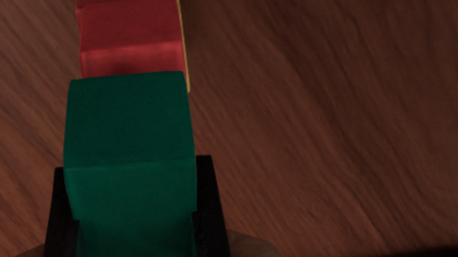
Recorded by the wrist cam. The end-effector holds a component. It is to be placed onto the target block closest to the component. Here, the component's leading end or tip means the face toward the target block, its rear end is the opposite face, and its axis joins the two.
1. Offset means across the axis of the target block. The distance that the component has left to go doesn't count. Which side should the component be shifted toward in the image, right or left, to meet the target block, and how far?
Right, 1.8 mm
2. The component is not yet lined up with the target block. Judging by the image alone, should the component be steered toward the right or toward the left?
Toward the right
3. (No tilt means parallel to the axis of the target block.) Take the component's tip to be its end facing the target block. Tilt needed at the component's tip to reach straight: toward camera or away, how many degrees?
Away, 8°
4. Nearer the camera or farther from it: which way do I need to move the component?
Farther from it.
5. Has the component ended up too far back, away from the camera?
No
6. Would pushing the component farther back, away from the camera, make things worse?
No
